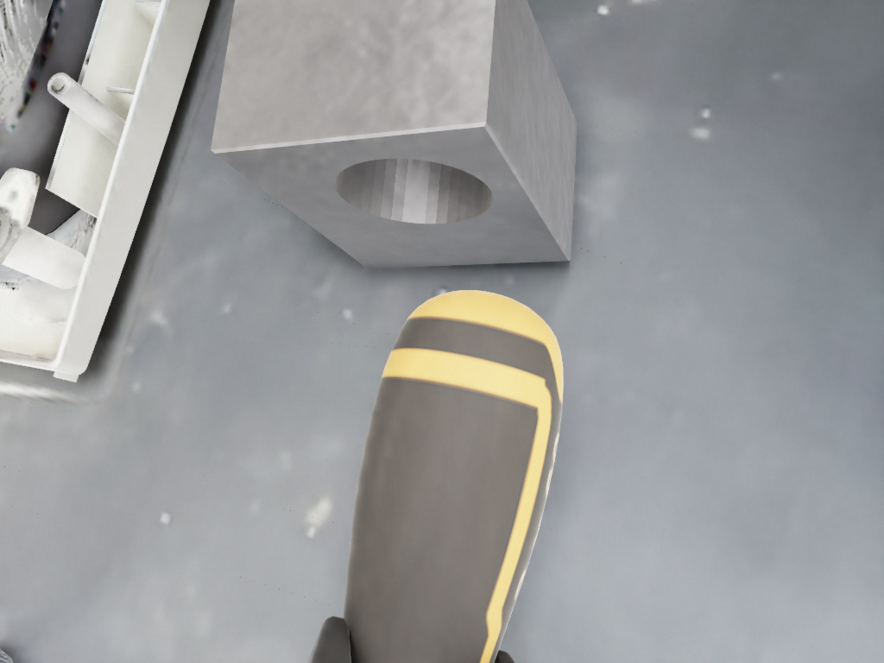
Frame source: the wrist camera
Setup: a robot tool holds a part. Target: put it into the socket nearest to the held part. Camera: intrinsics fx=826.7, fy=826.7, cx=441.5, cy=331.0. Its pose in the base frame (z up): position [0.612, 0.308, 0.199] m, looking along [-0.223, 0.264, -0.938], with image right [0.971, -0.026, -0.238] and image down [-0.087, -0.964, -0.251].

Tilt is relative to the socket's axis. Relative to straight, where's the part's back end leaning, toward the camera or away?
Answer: It's leaning away from the camera.

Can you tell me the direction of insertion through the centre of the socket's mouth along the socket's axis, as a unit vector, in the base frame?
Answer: [0.11, 0.99, 0.00]

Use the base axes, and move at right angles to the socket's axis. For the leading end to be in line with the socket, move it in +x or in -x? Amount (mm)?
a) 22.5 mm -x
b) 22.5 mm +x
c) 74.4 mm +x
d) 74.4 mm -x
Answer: a

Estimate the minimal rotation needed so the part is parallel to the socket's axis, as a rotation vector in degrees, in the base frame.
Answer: [0, 0, 9]

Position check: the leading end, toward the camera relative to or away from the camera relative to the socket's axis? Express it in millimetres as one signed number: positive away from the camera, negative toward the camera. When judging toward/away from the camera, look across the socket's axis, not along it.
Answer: -23.9

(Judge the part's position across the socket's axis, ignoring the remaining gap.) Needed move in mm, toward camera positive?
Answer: -23.9 mm
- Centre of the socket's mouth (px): [413, 194]
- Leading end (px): [492, 297]
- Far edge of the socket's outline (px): [414, 223]
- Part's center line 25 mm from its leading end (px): [461, 434]
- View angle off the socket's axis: 67°
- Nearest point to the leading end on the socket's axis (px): [401, 322]
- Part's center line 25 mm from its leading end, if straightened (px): [482, 437]
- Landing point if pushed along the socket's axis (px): [502, 150]
